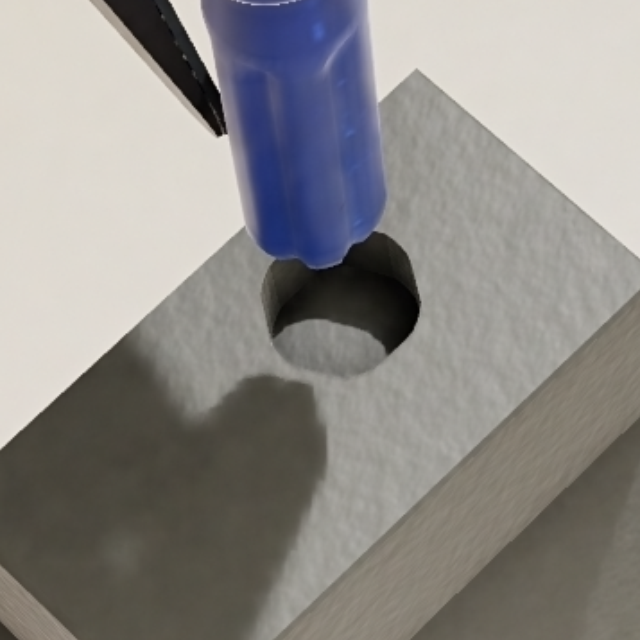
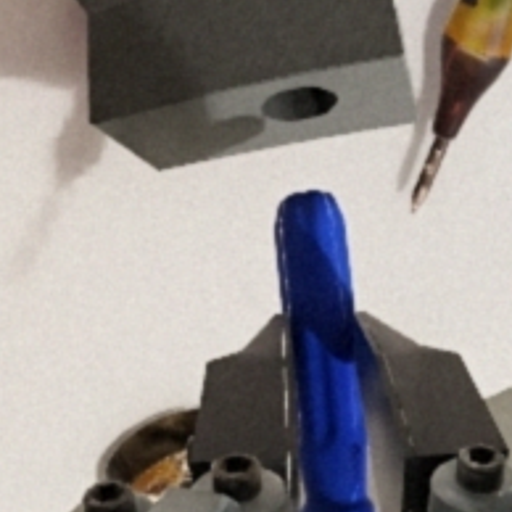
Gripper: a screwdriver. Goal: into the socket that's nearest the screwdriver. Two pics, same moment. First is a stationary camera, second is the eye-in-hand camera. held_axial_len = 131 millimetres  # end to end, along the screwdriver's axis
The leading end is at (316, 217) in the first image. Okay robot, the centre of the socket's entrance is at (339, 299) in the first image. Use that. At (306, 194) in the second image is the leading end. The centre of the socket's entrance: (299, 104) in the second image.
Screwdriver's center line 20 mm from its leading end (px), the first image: (302, 129)
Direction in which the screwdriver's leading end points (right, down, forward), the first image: [0.04, 0.41, 0.91]
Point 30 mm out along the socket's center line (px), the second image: (315, 244)
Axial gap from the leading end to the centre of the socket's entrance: 0.0196 m
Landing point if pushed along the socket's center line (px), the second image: (295, 105)
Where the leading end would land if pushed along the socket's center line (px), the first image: (335, 305)
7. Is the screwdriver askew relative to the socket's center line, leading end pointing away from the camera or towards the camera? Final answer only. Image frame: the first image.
Away
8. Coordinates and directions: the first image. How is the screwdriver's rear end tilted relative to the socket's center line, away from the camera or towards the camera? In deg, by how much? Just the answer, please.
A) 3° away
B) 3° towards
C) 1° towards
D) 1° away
B
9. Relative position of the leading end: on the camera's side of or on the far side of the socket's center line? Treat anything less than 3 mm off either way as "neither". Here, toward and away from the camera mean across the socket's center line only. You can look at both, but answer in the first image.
neither
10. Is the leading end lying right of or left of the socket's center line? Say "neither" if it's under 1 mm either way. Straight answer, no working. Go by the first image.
neither
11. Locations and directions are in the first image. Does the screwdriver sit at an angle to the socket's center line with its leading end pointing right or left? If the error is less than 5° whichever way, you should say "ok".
ok
